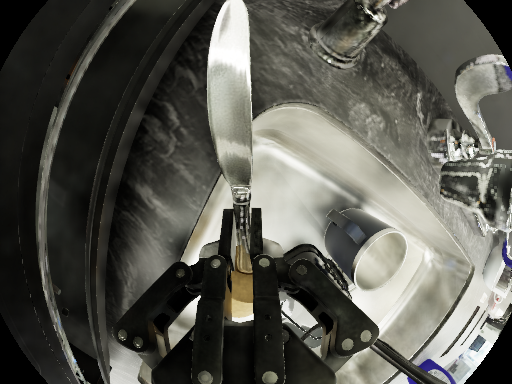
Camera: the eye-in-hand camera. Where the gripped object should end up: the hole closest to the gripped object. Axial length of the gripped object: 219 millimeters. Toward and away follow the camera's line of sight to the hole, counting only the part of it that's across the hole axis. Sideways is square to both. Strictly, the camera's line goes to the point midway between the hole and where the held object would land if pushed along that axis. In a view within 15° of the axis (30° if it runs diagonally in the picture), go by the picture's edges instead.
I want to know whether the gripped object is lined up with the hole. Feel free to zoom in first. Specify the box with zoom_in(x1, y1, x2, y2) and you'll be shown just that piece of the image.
zoom_in(210, 200, 310, 300)
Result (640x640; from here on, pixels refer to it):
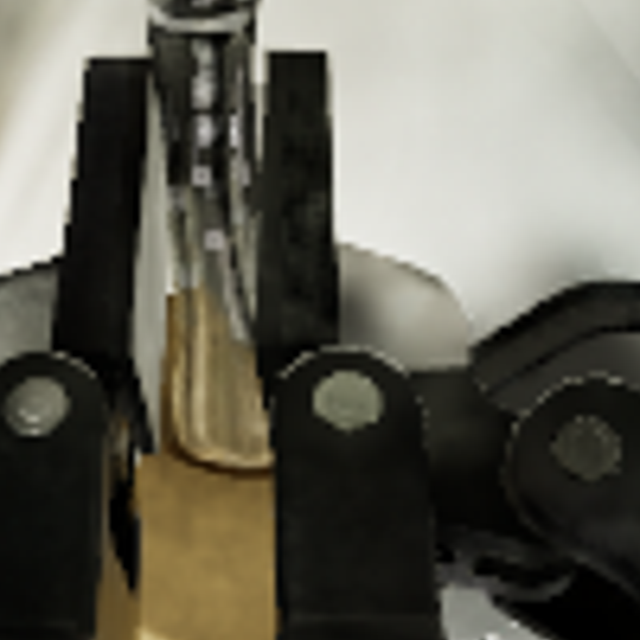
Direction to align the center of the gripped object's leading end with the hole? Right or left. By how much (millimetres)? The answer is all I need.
Left, 3.4 mm
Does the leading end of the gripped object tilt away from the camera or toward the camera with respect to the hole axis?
Away
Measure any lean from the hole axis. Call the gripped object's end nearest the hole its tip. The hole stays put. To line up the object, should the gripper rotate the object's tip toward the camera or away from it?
Rotate the tip 16.1° toward the camera.
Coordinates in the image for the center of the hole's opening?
(229, 459)
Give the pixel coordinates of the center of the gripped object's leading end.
(250, 463)
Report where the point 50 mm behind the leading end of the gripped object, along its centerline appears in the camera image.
(231, 314)
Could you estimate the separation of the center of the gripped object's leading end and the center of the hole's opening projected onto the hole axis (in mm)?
1.7 mm
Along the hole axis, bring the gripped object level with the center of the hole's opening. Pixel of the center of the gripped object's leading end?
(247, 468)
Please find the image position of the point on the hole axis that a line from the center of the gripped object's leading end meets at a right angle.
(232, 453)
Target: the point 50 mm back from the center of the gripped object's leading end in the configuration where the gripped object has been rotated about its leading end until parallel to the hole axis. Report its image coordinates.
(349, 277)
